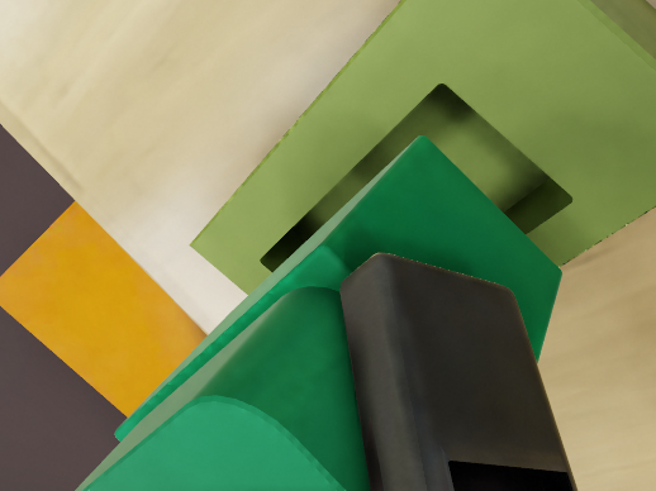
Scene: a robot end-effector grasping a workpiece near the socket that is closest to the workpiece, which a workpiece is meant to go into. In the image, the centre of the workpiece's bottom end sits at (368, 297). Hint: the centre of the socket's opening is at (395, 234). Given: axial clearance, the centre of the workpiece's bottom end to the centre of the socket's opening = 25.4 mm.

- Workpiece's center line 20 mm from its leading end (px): (323, 362)
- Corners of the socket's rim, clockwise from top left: (258, 260), (441, 81), (575, 200), (361, 349)
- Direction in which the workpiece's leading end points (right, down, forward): [0.48, -0.40, 0.78]
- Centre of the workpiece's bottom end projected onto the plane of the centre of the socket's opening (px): (400, 224)

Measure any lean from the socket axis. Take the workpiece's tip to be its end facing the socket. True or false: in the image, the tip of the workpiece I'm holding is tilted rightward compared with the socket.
True

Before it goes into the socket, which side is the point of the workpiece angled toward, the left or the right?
It's angled toward the right.

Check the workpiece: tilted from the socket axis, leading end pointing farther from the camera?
Yes

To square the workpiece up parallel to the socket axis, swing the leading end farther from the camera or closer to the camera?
Closer
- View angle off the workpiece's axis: 40 deg
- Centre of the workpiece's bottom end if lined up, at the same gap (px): (364, 308)
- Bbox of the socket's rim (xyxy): [258, 81, 575, 349]
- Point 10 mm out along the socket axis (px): (384, 260)

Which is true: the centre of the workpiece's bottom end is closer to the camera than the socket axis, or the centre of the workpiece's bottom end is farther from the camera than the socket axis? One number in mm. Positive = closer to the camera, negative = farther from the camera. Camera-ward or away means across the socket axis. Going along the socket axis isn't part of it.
+3

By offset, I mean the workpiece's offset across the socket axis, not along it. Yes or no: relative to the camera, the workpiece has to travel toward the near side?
No
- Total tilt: 8 deg
